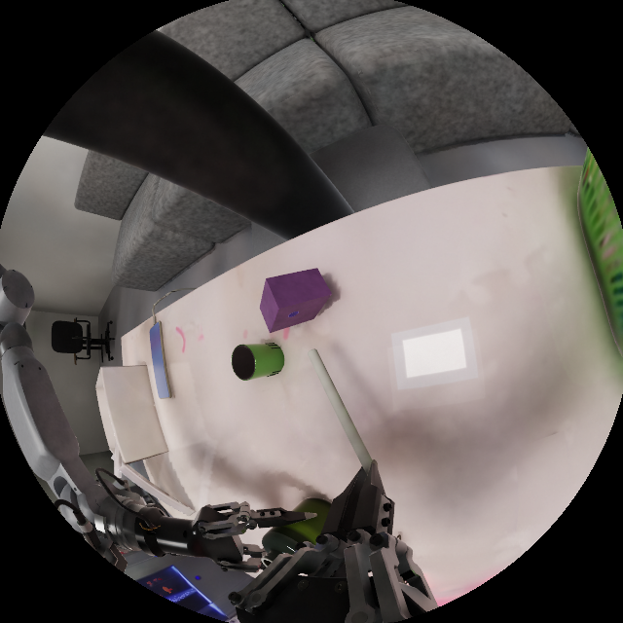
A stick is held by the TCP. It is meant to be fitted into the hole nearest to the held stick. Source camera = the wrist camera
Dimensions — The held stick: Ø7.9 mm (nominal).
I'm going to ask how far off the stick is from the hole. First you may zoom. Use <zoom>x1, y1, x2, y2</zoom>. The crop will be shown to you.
<zoom>250, 290, 350, 390</zoom>
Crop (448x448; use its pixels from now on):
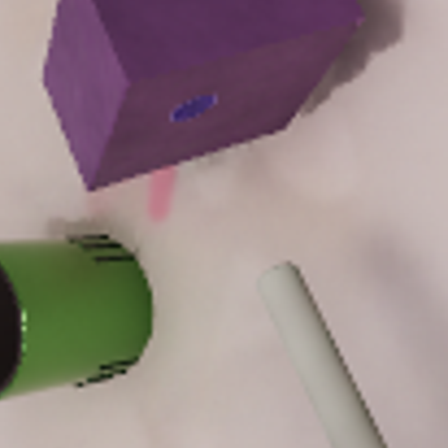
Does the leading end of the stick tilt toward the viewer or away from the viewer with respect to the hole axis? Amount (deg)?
away, 11°
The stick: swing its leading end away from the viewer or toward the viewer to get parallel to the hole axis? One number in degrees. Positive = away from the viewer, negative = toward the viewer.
-11
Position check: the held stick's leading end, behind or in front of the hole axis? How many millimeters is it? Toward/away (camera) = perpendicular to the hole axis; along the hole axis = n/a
Can't tell exactly from this view: probably between 4 mm in front and 7 mm behind. I'd look again from closer, or from another side.
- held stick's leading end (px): (275, 273)
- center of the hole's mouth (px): (193, 108)
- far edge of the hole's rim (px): (196, 115)
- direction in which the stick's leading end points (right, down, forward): [-0.40, -0.77, 0.49]
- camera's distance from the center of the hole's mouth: 18.1 cm
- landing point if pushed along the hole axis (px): (195, 103)
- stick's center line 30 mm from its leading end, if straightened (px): (351, 431)
